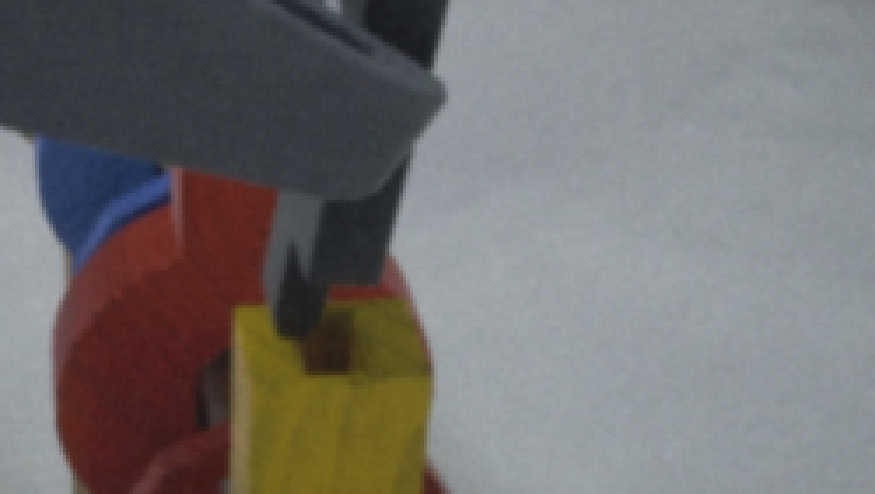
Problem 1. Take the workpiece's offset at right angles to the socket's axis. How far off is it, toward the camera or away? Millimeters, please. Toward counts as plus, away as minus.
-1.1 mm
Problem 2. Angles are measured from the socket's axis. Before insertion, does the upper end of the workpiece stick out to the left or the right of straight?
right
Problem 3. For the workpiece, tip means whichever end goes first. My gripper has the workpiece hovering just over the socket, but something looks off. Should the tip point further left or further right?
Further right.
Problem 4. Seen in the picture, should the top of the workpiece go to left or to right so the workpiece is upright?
left
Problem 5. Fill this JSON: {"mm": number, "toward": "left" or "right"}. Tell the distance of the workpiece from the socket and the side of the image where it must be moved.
{"mm": 4.5, "toward": "right"}
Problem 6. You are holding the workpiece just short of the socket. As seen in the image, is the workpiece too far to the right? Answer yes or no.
No
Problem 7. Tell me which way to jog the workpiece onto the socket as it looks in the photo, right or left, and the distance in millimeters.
Right, 4.5 millimeters
